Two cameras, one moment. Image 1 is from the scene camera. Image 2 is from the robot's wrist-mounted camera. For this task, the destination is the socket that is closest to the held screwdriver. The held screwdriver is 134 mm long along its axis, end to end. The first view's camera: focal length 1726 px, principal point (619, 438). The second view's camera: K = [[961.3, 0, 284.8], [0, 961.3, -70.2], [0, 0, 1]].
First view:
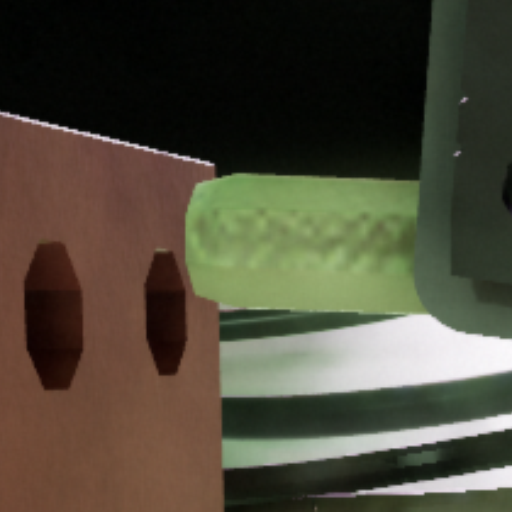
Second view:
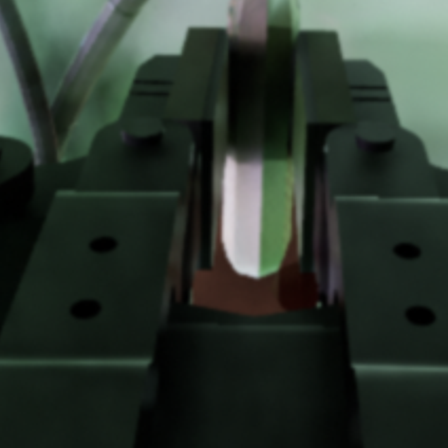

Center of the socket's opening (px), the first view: (55, 315)
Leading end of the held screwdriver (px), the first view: (202, 241)
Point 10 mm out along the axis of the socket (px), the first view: (165, 314)
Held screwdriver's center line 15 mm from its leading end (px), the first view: (363, 246)
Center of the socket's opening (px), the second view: (305, 286)
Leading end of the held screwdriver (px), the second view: (256, 256)
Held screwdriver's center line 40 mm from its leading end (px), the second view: (260, 56)
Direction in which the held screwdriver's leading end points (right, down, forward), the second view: [-0.03, 0.93, 0.36]
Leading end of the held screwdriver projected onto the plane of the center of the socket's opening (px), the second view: (256, 304)
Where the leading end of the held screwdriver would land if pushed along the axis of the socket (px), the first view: (85, 242)
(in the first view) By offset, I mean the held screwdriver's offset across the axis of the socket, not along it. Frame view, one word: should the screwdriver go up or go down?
down
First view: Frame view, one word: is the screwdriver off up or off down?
up
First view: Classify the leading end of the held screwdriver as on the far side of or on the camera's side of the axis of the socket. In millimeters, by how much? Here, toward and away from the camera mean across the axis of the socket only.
Far side, 7.6 mm
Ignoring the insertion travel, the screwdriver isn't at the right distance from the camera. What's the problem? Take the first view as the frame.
It's too far from the camera.
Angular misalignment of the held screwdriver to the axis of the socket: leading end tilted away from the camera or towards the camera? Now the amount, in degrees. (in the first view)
Away, 1°
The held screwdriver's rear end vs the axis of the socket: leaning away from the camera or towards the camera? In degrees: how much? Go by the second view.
Away, 2°
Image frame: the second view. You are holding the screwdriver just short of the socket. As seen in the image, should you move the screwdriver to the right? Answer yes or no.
Yes
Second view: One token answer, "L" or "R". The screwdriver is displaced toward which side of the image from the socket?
L
